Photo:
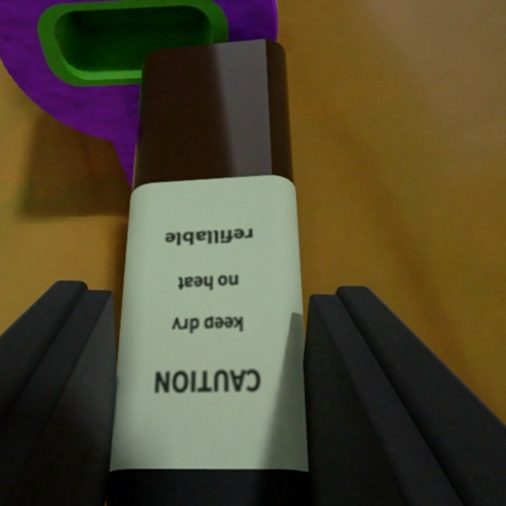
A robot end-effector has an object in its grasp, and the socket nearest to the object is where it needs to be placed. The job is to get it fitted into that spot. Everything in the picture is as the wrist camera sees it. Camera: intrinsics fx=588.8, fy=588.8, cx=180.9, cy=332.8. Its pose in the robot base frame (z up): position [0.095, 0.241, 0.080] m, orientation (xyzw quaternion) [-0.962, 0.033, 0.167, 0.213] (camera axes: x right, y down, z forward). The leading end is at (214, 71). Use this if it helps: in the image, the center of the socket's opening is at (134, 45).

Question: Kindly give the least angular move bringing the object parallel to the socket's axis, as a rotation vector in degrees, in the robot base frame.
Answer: [0, 0, 2]
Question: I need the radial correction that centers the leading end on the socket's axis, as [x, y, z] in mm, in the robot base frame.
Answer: [-12.9, 0.0, 4.4]
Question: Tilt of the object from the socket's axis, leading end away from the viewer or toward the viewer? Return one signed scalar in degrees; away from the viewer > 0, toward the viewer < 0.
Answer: -1
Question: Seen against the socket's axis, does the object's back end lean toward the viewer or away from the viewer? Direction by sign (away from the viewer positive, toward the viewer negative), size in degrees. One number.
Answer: 1
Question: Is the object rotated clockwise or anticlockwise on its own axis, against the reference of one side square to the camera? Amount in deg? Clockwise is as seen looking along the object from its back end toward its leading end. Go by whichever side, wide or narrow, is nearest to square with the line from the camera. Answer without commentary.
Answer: anticlockwise, 6°
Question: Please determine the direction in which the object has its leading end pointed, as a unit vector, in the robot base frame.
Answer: [0.03, 1.00, 0.00]
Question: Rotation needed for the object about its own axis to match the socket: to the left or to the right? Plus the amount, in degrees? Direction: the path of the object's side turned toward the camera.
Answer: right, 5°
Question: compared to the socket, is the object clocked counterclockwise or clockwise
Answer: counterclockwise
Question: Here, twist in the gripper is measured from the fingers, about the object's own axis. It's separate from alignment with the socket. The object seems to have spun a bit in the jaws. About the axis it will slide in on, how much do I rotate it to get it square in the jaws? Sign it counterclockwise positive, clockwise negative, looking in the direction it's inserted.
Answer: -6°
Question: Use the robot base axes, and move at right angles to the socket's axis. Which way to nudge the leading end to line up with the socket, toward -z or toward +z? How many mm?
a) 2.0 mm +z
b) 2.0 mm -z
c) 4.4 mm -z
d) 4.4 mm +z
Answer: d
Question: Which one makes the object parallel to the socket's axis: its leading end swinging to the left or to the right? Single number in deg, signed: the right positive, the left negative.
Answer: -1
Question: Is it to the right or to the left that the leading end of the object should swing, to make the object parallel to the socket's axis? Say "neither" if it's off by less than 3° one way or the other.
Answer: neither
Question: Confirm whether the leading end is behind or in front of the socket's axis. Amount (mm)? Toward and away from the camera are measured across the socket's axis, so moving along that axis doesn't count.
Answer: in front, 0.5 mm
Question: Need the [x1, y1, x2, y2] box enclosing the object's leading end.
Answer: [142, 38, 286, 100]
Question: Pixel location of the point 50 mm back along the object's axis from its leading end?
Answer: (211, 345)
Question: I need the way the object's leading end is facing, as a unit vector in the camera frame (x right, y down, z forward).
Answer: [0.03, -0.91, 0.41]
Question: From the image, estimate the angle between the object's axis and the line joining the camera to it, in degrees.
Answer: 42°
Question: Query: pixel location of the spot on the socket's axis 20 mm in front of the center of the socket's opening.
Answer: (129, 133)
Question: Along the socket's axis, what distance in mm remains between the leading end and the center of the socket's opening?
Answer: 6.4 mm
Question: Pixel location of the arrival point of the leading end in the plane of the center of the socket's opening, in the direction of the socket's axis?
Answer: (213, 44)
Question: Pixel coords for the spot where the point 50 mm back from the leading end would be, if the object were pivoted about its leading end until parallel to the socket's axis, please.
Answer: (220, 343)
